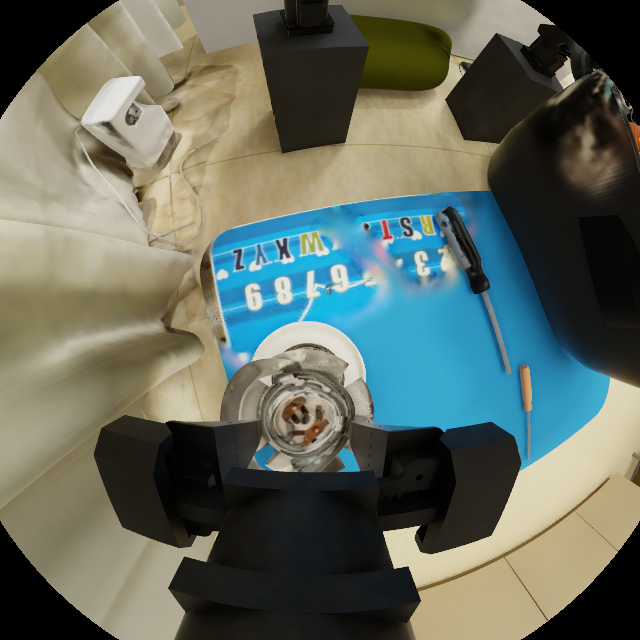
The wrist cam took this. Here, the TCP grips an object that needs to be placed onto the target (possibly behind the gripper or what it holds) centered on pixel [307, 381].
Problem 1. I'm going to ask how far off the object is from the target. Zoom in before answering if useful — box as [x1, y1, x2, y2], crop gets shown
[190, 280, 440, 530]
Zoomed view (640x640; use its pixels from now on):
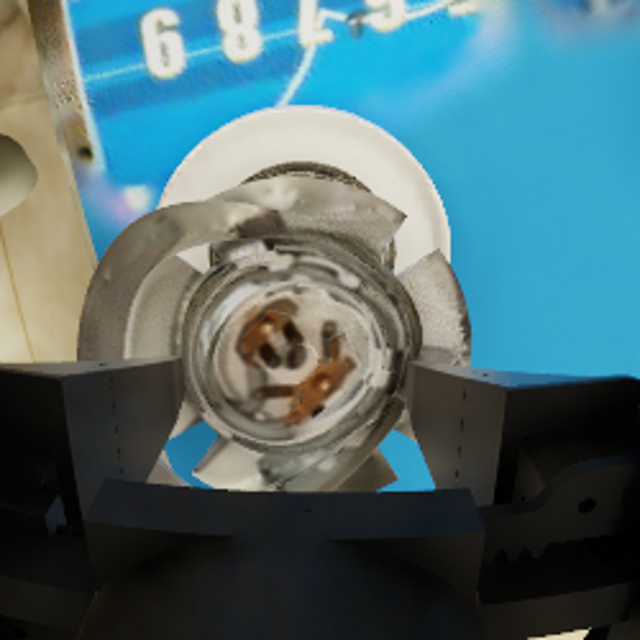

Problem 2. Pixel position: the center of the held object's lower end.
[295, 351]

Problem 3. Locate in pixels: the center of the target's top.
[300, 259]

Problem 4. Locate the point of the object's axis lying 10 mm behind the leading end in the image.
[294, 361]

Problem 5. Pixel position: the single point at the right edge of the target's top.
[451, 263]

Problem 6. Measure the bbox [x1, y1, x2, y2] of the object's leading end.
[124, 177, 469, 505]

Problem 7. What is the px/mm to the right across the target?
2.9

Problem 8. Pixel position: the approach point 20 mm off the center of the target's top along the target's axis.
[299, 280]

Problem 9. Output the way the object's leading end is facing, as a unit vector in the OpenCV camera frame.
[-0.03, 0.12, 0.99]

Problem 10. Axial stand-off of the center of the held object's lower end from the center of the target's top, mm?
Hard to tell at this size: roughly 45 to 70 mm. A closer look would help.

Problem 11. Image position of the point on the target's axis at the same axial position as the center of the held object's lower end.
[297, 321]

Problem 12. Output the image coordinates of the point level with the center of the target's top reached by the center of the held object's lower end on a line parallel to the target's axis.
[298, 285]

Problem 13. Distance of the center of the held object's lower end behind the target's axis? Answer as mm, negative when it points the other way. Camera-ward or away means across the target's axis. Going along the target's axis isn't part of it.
+9.8

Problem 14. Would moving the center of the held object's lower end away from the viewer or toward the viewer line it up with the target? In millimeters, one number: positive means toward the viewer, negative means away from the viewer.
+9.8

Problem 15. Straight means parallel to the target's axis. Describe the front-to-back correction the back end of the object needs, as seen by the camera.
Leaning away from the camera
